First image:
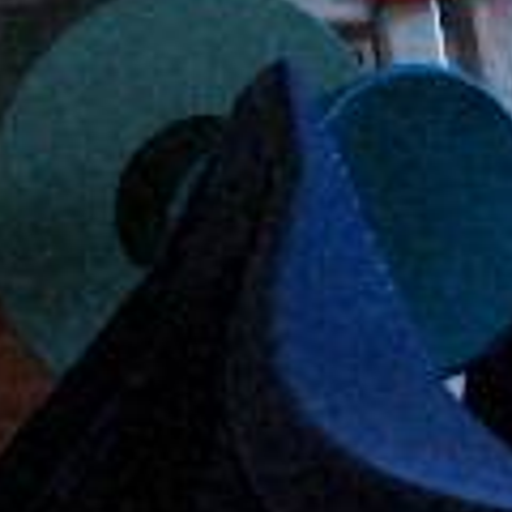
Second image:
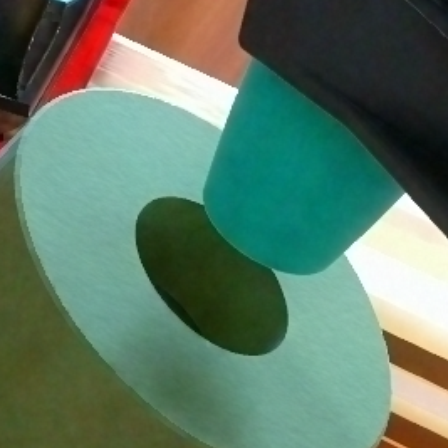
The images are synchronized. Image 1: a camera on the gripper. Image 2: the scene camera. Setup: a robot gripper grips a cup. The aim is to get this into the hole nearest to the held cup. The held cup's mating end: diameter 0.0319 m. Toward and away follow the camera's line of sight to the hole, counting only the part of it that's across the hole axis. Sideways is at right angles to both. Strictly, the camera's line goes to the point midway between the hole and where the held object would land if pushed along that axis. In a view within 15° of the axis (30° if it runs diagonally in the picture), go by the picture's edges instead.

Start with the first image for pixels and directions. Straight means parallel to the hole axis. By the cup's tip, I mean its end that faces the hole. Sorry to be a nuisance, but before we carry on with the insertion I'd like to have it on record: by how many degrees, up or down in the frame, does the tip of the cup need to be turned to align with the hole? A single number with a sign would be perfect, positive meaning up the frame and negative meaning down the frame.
+11.6°
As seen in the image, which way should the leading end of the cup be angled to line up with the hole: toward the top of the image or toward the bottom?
top
